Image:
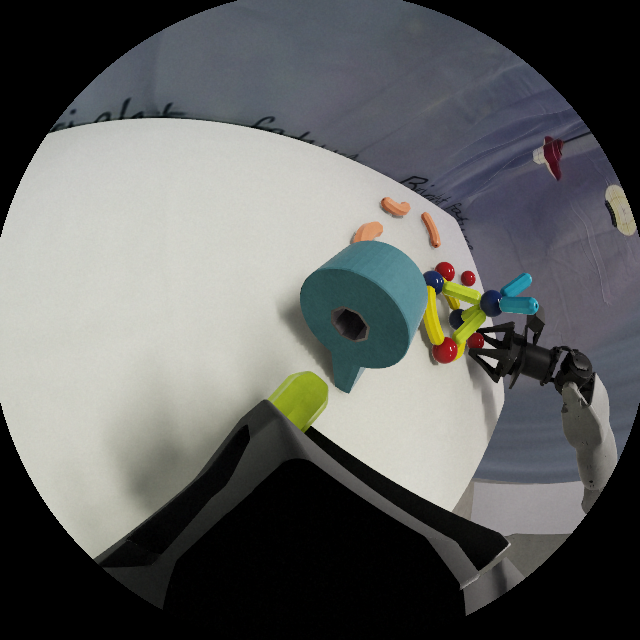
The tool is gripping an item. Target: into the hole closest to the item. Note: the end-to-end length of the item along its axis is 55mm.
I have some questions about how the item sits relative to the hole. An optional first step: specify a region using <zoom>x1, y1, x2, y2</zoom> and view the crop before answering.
<zoom>220, 280, 420, 480</zoom>
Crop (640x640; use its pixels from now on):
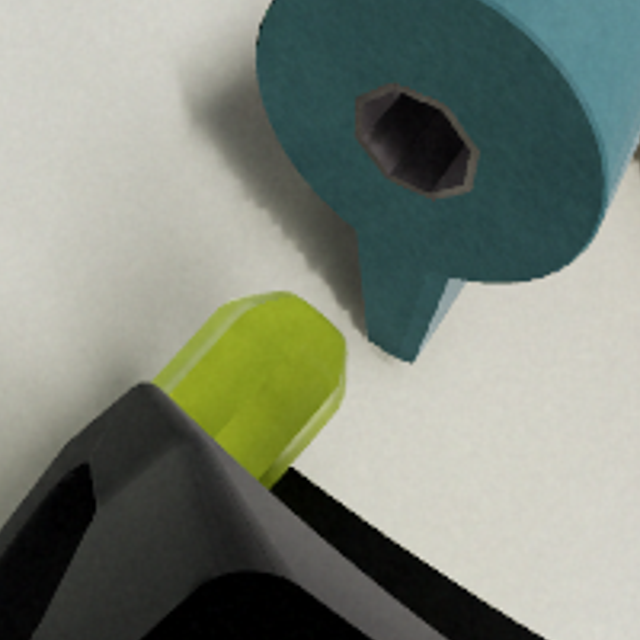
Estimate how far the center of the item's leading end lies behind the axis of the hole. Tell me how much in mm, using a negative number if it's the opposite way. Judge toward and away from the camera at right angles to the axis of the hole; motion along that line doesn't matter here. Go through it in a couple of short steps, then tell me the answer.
Leading end at (315, 316), hole at (413, 144)
Gap along the axis ≈ 37.9 mm
Pushed straight in, it lands at (454, 135)
Its miss has a component of 31.9 px toward the viewer
Scale that way ≈ 4.11 px/mm
Offset = 31.9 / 4.11 = 7.8 mm
=> -7.8
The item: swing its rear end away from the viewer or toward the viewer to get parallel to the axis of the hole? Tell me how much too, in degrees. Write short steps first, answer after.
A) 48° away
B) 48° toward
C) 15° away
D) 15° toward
If it were straight, the item would be seen about 66° from end-on
It's seen about 81° from end-on
Its rear end leans 81 - 66 = 15° away from the viewer, so its leading end points toward the viewer
=> D
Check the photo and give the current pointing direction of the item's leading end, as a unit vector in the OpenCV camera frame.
[0.64, -0.69, 0.35]
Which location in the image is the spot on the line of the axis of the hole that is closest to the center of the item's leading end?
(274, 313)
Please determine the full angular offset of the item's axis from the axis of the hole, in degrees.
15
